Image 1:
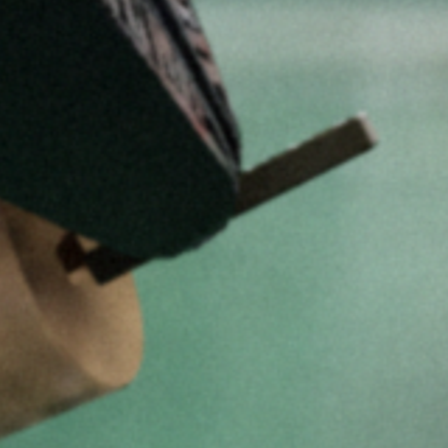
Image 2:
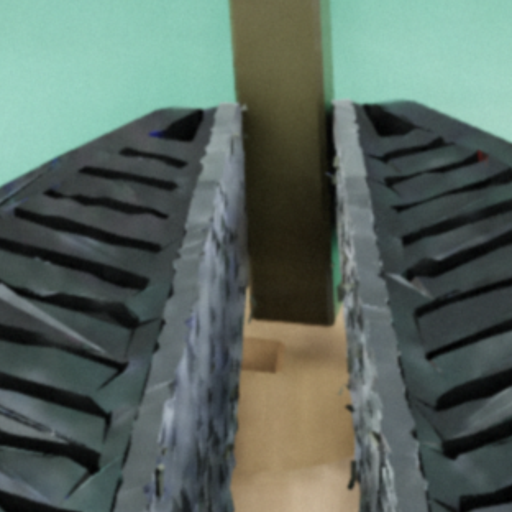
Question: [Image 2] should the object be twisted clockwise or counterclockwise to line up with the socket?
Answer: counterclockwise

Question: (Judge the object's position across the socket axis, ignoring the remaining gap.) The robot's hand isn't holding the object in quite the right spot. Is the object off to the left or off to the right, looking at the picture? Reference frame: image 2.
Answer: It's off to the right.

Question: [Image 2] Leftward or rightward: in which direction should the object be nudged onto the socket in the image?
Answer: Leftward

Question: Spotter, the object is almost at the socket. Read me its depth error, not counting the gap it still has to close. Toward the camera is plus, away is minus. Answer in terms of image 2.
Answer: -1 mm

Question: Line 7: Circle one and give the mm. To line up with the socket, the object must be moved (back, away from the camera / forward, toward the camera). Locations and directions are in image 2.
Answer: Forward, toward the camera, 1 mm

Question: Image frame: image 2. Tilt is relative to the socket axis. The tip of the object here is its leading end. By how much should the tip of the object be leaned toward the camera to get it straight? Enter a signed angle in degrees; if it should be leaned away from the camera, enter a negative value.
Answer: 2°

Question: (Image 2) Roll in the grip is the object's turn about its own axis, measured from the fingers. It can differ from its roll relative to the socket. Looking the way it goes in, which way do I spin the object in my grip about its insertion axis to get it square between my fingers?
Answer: Counterclockwise

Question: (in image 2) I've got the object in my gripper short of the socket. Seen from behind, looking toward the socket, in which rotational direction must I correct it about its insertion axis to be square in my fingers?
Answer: Counter-clockwise

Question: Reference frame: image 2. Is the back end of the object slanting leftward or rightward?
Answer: It slants leftward.

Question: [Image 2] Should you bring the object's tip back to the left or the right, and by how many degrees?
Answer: The left, 9°
